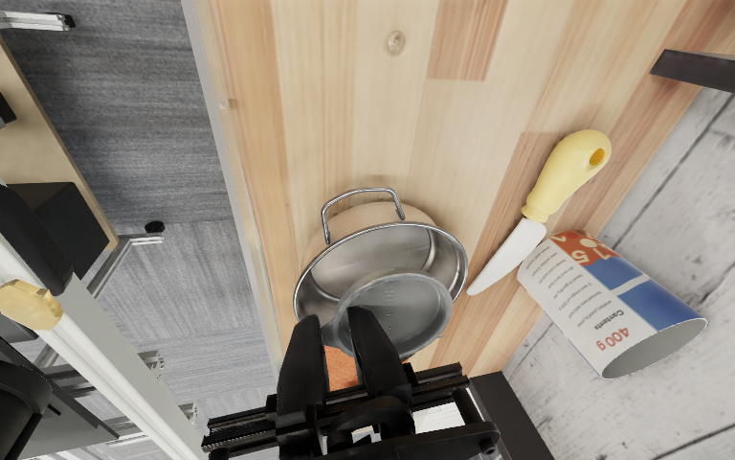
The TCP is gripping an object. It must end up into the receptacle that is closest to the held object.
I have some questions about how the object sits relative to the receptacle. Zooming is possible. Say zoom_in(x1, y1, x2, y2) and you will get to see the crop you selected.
zoom_in(260, 100, 550, 390)
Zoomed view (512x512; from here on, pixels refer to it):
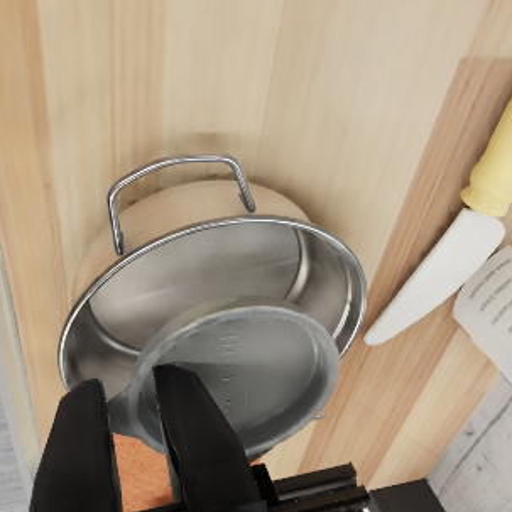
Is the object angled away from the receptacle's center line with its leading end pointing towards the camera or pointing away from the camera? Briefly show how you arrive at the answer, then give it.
If it were straight, the object would be seen about 56° from end-on
It's seen about 50° from end-on
Its tail end leans 56 - 50 = 6° towards the camera, so its leading end points away from the camera
Answer: away
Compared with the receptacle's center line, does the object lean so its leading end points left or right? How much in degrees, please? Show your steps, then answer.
Leading end at (229, 372)
10 mm back along its center line: (238, 398)
If it were straight, that would be at (239, 400)
The difference has a component of 0.1 px left
At about 3.45 px/mm, that's 0.1 / 3.45 = 0.0 mm
Its tail end leans asin(0.0 / 10) = 0° that way
Answer: 0 degrees
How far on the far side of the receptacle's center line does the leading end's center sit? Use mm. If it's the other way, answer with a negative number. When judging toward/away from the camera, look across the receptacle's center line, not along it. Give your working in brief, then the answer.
Leading end at (229, 372), receptacle at (221, 346)
Gap along the axis ≈ 6.0 mm
Pushed straight in, it lands at (223, 356)
Its miss has a component of 10.8 px away from the camera
Scale that way ≈ 1.95 px/mm
Offset = 10.8 / 1.95 = 5.5 mm
Answer: 5.5
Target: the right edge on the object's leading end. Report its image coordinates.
(322, 338)
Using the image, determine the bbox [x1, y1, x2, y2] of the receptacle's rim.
[66, 224, 361, 432]
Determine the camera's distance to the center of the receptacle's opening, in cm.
15.8 cm
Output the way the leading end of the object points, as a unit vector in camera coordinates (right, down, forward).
[-0.20, -0.52, 0.83]
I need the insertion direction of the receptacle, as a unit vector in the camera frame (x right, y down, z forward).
[-0.23, -0.60, 0.77]
